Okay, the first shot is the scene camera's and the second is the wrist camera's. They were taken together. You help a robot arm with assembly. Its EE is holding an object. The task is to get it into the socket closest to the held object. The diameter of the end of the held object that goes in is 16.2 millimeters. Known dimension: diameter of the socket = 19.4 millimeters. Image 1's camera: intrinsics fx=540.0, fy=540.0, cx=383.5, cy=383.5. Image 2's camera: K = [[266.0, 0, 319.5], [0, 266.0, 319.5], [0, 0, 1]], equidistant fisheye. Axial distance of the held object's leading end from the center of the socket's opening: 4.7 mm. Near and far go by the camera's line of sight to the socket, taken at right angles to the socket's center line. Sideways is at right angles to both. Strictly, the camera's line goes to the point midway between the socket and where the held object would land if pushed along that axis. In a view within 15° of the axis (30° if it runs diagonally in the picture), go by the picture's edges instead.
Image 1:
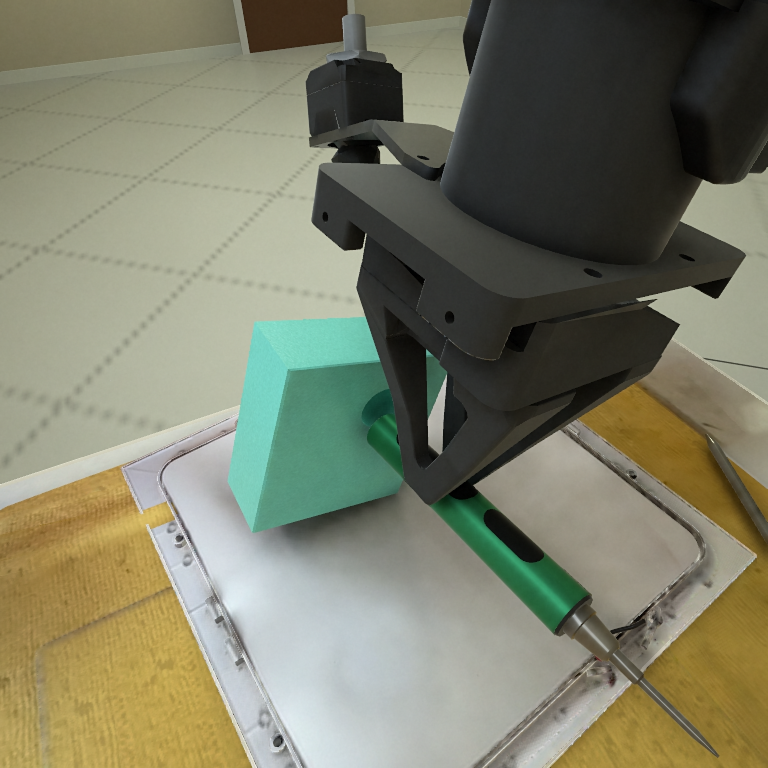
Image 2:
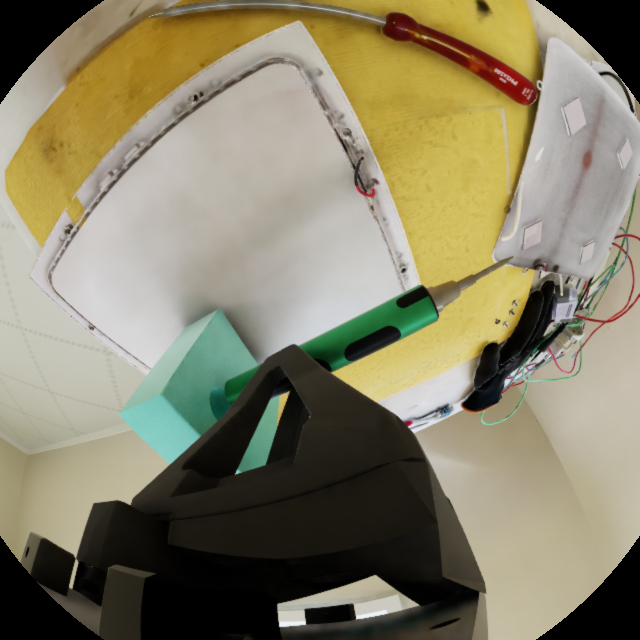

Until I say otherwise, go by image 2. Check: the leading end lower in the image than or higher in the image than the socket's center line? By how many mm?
higher, 3.1 mm

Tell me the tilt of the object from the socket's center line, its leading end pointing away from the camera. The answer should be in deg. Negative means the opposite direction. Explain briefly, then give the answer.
If it were straight, the object would be seen about 60° from end-on
It's seen about 54° from end-on
Its tail end leans 60 - 54 = 6° nearer to the camera, so its leading end points further from the camera
Final answer: 6

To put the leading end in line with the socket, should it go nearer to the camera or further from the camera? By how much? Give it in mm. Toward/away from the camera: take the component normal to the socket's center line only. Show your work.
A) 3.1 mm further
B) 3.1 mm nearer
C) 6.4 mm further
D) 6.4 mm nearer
Image 2: leading end at (234, 395), socket at (223, 407)
Image 1: leading end at (382, 429), socket at (382, 408)
Let g be the gap along the axis, d the offset away from image 2's camera, and s the offset downward in image 2
s ≈ -3.1 mm
In image 2 it looks 7.4 mm out along the axis: 0.83 g + 0.55 d + 0.01 s = 7.4
In image 1 it looks -5.5 mm across the axis (right is positive): -0.97 d - 0.24 s = -5.5
Solving: g = 4.7 mm, d = 6.4 mm
Final answer: D

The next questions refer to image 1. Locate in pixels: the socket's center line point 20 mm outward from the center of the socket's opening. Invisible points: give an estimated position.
(409, 440)

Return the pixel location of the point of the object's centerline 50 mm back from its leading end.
(467, 512)

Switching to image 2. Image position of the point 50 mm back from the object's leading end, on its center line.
(327, 353)

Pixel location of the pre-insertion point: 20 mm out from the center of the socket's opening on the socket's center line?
(258, 393)

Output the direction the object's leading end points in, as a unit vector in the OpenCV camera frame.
[-0.87, 0.45, 0.22]

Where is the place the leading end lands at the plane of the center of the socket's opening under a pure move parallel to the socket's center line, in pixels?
(227, 398)

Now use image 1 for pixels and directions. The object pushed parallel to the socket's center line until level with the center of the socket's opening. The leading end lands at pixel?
(376, 421)

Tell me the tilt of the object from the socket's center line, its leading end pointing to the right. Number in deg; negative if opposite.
-6

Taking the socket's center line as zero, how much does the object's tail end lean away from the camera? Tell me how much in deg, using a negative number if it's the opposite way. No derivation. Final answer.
0
